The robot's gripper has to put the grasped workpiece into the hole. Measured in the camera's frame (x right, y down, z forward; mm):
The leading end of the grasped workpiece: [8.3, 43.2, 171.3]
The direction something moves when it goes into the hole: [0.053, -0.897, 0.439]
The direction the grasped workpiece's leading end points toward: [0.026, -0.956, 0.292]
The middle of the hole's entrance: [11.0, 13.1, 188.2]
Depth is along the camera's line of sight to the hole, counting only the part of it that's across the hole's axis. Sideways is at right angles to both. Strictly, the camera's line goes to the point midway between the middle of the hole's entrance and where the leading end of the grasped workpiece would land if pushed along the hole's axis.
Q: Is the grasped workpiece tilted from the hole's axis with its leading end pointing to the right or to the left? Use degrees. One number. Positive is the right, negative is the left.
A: -1
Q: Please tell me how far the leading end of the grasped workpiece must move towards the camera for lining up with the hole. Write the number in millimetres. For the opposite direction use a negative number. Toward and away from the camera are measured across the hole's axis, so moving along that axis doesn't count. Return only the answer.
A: -2
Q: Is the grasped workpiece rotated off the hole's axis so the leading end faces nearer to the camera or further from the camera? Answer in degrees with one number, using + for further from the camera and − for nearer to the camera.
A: -9
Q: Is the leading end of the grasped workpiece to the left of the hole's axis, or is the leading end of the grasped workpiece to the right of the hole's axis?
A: Left
